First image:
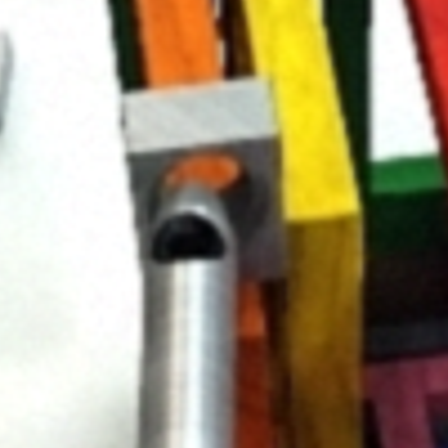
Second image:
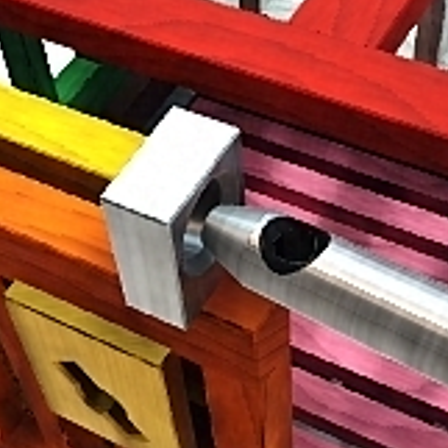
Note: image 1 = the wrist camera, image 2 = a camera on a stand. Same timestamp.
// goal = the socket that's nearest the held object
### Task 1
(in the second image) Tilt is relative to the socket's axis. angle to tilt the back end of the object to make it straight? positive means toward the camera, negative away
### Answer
-6°
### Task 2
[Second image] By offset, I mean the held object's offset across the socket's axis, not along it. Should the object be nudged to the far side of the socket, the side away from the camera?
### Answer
Yes
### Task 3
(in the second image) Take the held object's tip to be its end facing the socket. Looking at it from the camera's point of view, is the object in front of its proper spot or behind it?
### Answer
front
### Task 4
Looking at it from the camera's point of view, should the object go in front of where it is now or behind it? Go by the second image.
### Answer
behind
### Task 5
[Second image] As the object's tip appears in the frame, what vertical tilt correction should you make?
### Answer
Tip tilted down
